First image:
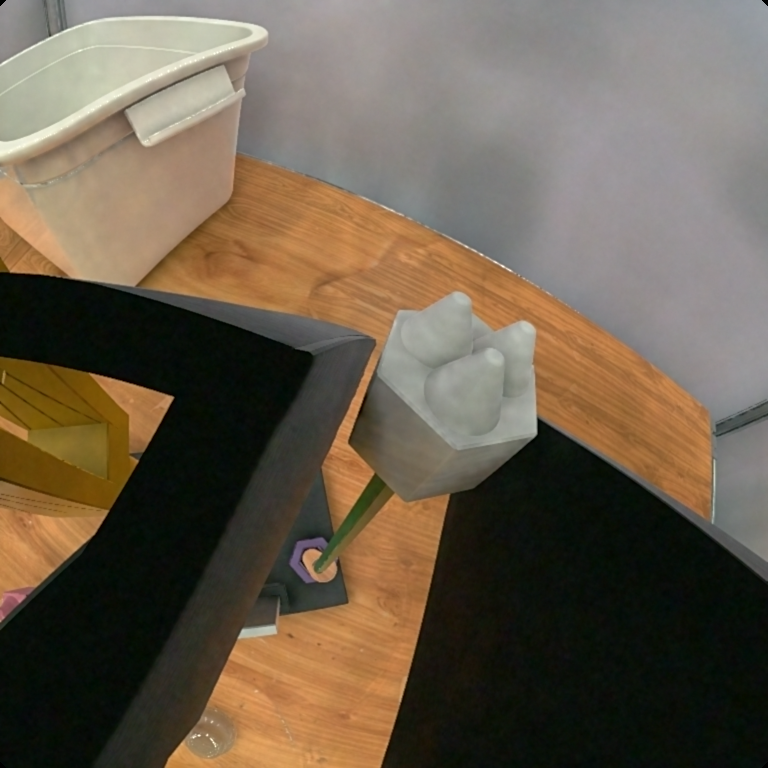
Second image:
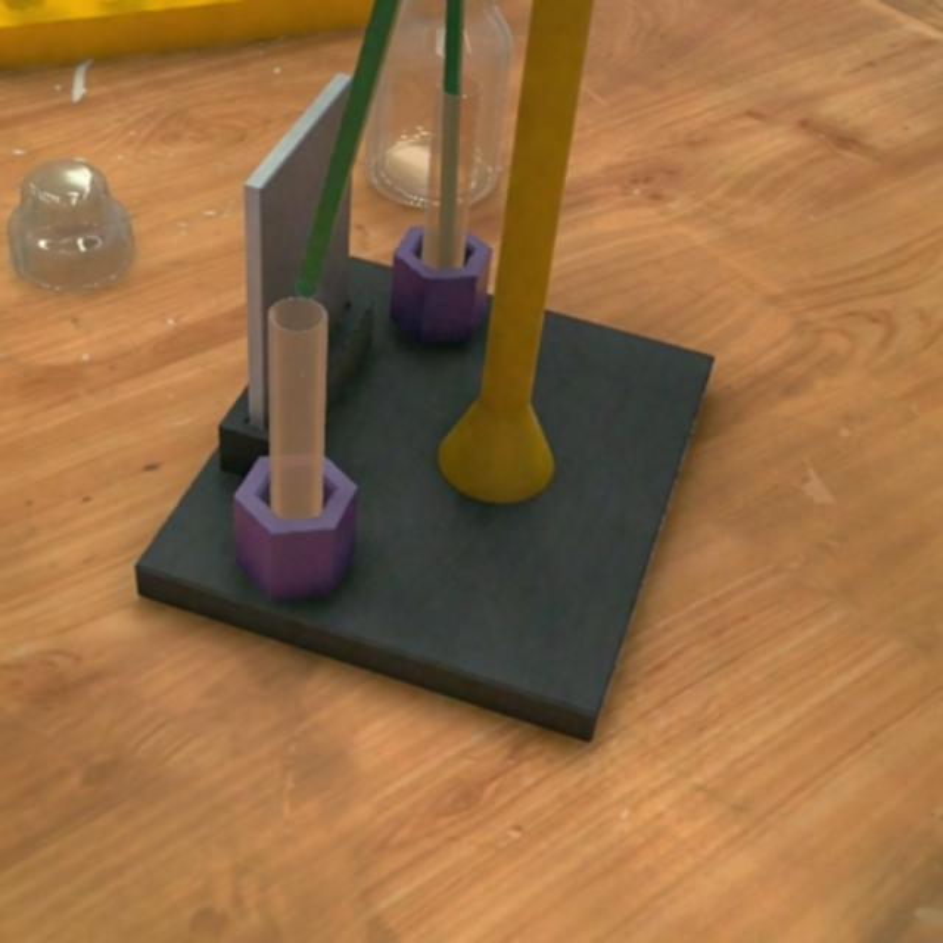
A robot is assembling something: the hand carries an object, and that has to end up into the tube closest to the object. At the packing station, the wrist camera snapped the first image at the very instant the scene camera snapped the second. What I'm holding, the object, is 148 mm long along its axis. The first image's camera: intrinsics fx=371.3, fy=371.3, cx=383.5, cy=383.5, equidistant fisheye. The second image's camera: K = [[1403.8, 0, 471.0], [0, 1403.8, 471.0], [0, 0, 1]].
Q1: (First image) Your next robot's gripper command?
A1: Tilt the object's tail end 14.0° toward the bottom of the picture, pivoting on its leading end. Shift the object 0.2 cm right. Then guide it straight in.
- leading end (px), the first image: (318, 569)
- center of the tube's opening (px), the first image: (322, 568)
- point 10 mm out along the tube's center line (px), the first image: (325, 570)
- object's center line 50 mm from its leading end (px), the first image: (335, 547)
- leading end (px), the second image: (304, 294)
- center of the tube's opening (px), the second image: (297, 314)
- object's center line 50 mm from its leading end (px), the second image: (356, 113)
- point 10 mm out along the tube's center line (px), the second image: (298, 276)
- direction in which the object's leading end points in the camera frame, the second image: [-0.28, 0.57, 0.77]
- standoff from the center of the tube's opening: 0.4 cm
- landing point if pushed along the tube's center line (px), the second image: (304, 308)
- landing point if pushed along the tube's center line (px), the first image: (317, 568)
